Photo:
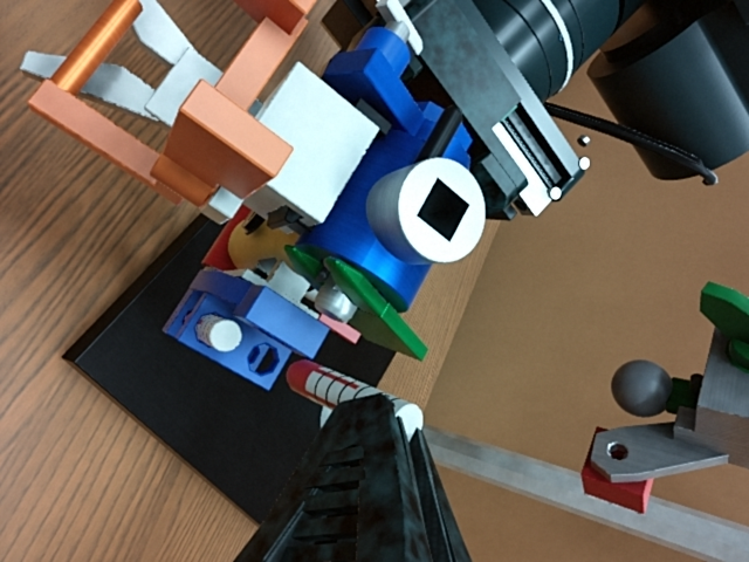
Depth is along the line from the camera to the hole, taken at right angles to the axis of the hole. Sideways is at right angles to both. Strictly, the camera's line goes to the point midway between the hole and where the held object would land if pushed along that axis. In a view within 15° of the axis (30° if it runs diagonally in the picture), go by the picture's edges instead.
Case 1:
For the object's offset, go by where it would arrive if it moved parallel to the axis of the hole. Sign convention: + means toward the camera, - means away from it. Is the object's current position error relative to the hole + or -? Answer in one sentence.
The error is +.

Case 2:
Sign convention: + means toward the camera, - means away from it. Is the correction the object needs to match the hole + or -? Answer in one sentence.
The correction is -.

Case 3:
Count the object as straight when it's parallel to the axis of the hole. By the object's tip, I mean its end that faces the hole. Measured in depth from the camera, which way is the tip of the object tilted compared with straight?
Toward the camera

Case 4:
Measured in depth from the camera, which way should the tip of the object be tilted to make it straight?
Away from the camera
